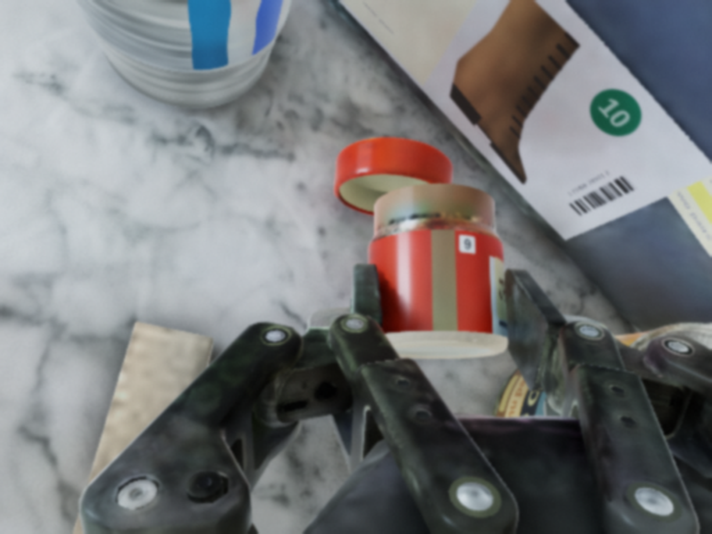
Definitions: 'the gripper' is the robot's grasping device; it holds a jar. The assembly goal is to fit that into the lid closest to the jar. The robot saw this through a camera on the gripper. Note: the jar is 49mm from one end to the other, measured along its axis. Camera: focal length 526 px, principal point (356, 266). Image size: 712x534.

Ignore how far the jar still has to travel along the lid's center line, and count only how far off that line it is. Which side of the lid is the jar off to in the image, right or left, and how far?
Right, 15.0 mm
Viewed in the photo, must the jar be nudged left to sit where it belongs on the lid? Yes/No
Yes
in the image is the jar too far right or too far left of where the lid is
too far right
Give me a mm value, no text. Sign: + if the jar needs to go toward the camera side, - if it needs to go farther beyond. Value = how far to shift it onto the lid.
-14.0
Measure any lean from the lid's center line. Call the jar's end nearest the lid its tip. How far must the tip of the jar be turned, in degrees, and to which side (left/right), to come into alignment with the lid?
4 degrees, right
